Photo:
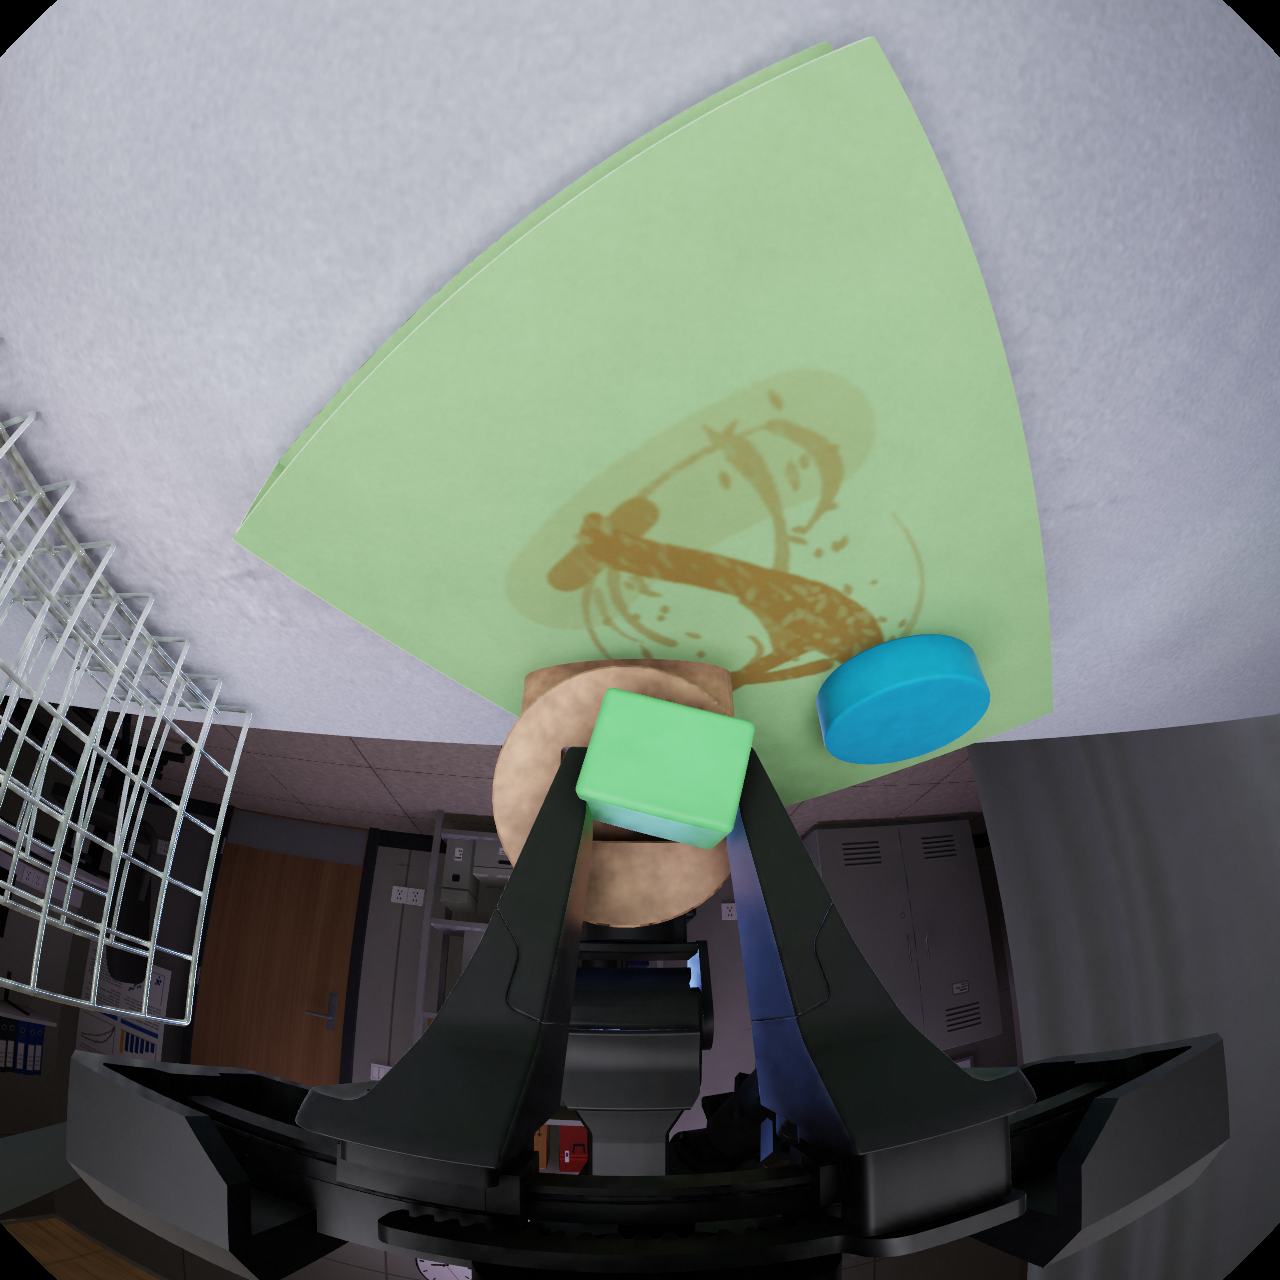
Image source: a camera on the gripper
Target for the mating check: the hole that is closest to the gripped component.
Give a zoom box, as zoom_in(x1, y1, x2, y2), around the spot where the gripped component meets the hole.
zoom_in(490, 660, 860, 1030)
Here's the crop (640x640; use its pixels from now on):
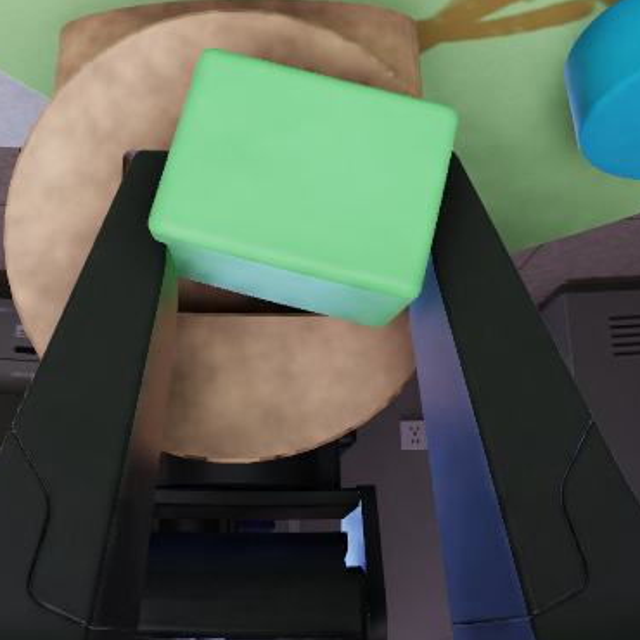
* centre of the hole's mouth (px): (232, 233)
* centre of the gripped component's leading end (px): (296, 225)
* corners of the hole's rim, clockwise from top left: (122, 149), (343, 150), (345, 315), (119, 314)
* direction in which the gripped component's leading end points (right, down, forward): [-0.01, 0.44, 0.90]

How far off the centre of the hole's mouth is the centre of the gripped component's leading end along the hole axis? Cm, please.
Can't tell exactly when looking along the axis: about 0.00 to 1.40 cm. A look from the side would settle it.
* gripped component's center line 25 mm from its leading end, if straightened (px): (306, 209)
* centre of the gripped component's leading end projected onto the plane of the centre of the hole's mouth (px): (295, 226)

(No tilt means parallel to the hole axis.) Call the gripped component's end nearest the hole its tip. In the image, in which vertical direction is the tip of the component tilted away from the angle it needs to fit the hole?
Down

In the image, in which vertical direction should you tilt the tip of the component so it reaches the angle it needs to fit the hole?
Up

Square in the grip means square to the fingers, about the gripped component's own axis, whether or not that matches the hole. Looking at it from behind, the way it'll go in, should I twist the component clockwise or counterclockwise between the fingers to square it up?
counterclockwise

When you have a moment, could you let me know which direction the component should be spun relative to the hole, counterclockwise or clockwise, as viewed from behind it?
Counterclockwise

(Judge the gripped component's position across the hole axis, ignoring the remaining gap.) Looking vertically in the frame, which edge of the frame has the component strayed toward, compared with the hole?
The top edge

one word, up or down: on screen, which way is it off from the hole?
up
